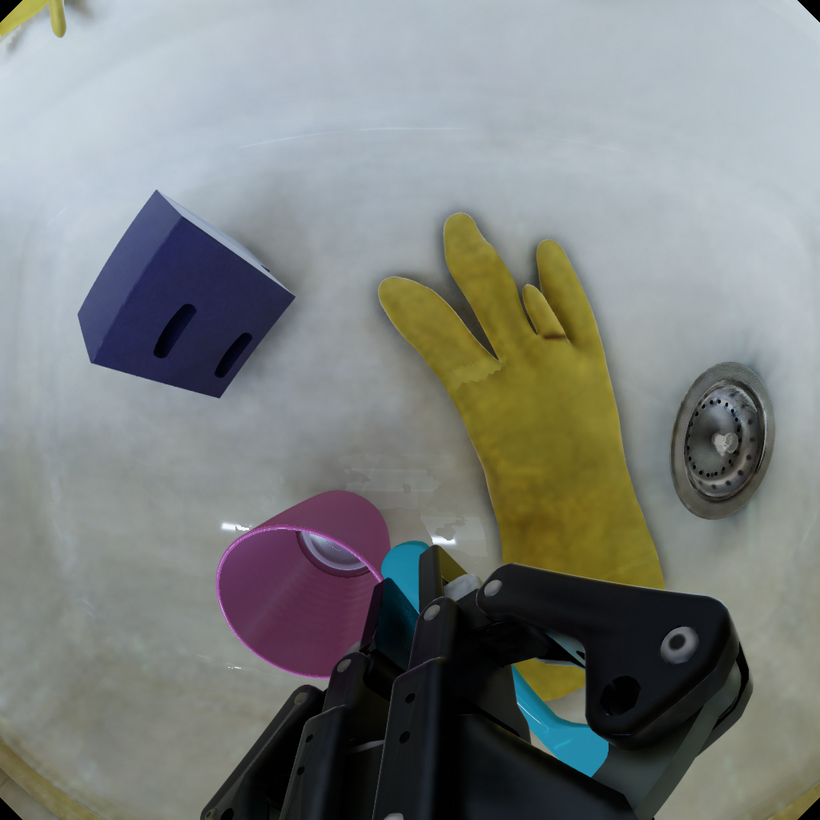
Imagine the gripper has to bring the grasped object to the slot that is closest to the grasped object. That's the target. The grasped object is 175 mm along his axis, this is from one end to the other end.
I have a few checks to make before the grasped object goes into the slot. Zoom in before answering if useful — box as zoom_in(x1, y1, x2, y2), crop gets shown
zoom_in(140, 320, 530, 710)
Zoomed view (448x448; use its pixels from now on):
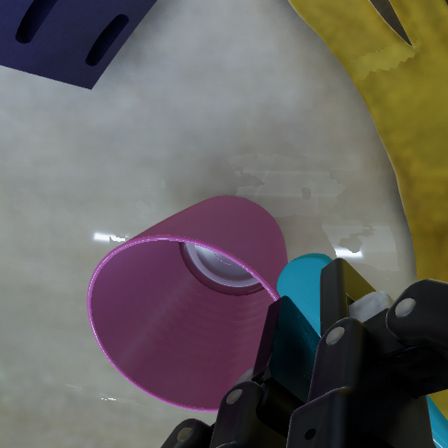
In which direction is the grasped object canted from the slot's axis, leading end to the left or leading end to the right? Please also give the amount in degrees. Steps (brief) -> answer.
Leading end at [290, 261]
50 mm back along its center line: [383, 376]
If it were straight, that would be at [400, 366]
The difference has a component of 19.1 px to the left
At about 3.09 px/mm, that's 19.1 / 3.09 = 6.2 mm
Its rear end leans asin(6.2 / 50) = 7° that way, so its leading end points to the right
Answer: 7 degrees right
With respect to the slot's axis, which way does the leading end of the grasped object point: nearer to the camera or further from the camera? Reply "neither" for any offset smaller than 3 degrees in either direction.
nearer
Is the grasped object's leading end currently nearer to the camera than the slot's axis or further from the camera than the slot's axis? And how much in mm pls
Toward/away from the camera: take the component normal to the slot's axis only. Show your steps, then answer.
Leading end at [290, 261], slot at [105, 39]
Gap along the axis ≈ 114.9 mm
Pushed straight in, it lands at [108, 50]
Its miss has a component of 9.8 px further from the camera
Scale that way ≈ 1.57 px/mm
Offset = 9.8 / 1.57 = 6.2 mm
Answer: 6.2 mm further
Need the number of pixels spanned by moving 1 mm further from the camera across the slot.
1.6
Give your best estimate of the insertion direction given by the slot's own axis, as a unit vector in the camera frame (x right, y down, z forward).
[-0.70, -0.64, 0.33]
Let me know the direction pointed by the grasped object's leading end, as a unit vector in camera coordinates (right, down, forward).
[-0.60, -0.75, 0.27]
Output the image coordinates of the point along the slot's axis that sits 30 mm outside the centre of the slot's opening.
[141, 84]
